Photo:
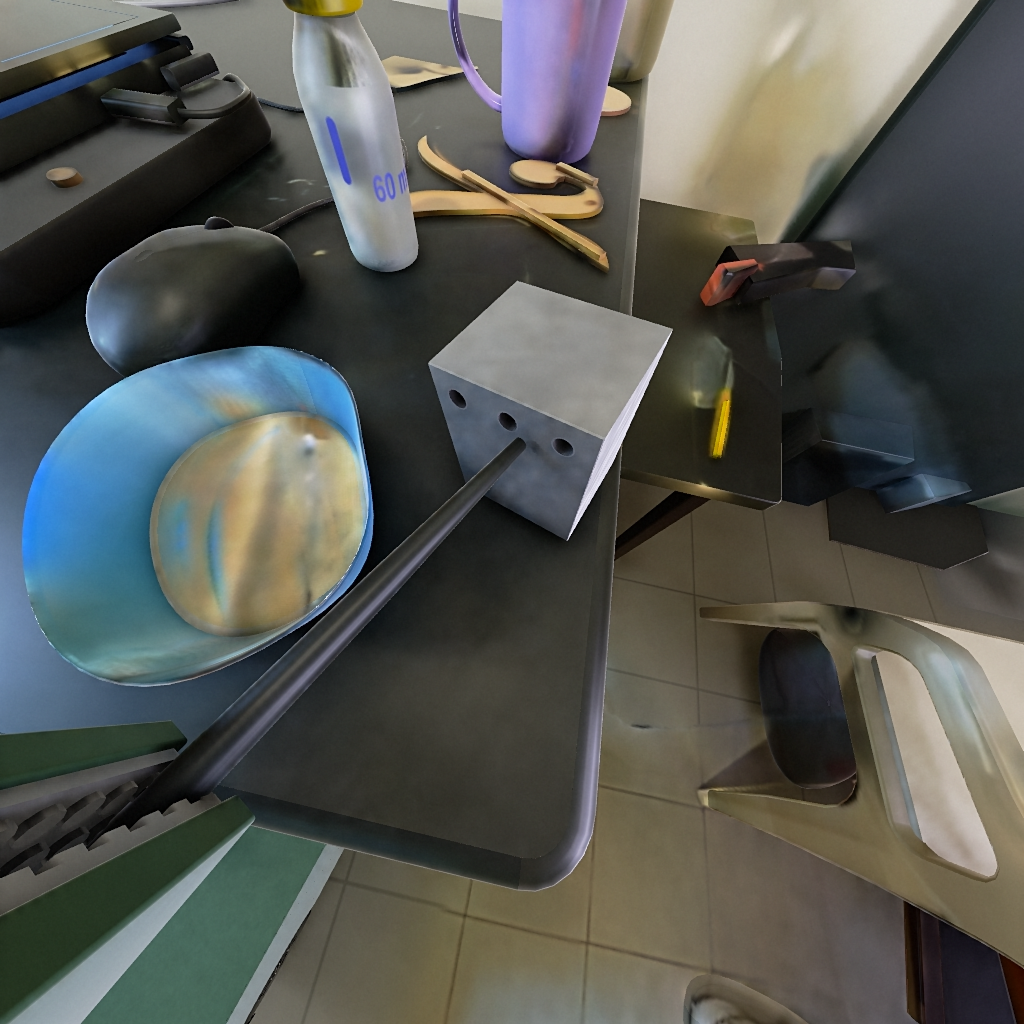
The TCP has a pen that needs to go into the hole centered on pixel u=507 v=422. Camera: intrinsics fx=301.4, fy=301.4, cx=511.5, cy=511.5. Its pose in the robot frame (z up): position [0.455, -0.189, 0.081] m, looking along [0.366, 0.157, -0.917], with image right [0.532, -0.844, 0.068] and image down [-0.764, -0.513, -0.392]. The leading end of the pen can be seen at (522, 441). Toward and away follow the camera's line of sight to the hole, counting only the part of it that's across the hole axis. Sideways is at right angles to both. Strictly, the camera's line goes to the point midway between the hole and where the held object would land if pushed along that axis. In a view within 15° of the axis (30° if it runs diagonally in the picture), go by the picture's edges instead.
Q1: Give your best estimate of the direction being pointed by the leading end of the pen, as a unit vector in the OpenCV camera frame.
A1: [0.59, -0.68, 0.44]
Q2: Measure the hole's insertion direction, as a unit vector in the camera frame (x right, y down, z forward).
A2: [0.53, -0.76, 0.37]
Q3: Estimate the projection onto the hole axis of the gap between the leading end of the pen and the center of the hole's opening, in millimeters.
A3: 1.4 mm
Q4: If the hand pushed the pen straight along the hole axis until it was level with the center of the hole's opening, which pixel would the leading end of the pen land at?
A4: (525, 438)
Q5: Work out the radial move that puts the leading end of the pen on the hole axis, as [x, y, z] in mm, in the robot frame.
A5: [0.0, 5.8, 2.4]
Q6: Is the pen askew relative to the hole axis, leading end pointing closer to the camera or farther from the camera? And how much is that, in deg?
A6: Farther, 4°
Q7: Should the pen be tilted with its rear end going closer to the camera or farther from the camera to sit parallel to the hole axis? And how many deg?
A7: Farther, 4°
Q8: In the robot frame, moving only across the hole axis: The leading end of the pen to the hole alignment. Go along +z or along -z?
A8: +z
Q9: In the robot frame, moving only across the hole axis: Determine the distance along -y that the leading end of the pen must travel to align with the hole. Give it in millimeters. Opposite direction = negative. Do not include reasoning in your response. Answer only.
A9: -5.8
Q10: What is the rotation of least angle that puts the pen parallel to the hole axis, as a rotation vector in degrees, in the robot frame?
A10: [0, -6, 4]
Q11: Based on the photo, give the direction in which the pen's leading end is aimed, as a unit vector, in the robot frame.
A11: [0.99, -0.08, -0.10]
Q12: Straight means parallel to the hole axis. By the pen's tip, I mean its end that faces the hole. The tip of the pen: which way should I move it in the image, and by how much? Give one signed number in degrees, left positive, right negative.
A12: 6°
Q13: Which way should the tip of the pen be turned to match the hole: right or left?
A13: Left
